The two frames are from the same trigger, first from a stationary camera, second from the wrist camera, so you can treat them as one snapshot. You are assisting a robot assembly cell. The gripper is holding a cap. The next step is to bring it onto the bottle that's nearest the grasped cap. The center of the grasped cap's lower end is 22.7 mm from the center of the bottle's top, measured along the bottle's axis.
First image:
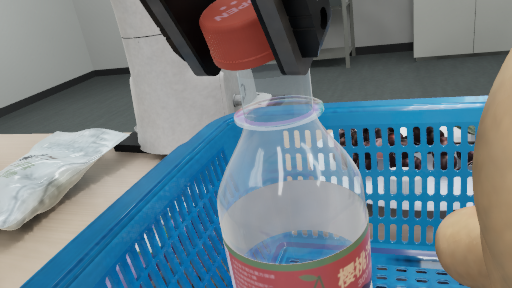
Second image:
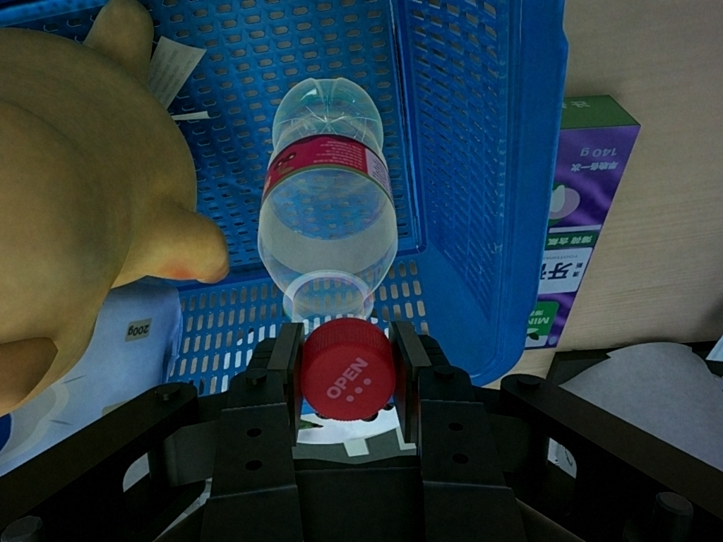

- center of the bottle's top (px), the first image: (278, 109)
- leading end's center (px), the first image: (253, 45)
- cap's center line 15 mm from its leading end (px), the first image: (239, 4)
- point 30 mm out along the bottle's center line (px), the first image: (266, 22)
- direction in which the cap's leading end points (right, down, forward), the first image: [0.30, 0.72, 0.63]
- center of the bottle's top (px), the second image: (328, 305)
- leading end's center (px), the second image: (347, 356)
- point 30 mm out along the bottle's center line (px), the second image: (328, 376)
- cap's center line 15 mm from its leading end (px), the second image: (348, 385)
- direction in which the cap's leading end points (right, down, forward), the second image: [-0.05, -0.39, 0.92]
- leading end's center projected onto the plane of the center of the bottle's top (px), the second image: (345, 304)
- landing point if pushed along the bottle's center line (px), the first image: (263, 109)
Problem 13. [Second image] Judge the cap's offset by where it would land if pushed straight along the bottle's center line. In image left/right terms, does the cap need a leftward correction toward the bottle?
Yes
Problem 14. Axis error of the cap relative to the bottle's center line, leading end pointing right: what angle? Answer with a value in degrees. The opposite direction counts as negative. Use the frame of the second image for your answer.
+0.3
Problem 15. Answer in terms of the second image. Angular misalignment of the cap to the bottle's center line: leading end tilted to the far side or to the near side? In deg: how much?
far side, 19.9 degrees
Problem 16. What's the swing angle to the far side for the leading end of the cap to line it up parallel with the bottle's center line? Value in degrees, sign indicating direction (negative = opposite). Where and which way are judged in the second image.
-19.9
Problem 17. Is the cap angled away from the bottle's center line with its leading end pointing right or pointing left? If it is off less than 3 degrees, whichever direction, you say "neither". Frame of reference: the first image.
right
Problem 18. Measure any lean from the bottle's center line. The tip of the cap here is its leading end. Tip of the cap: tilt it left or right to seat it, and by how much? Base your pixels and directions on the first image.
Left by 9.3°
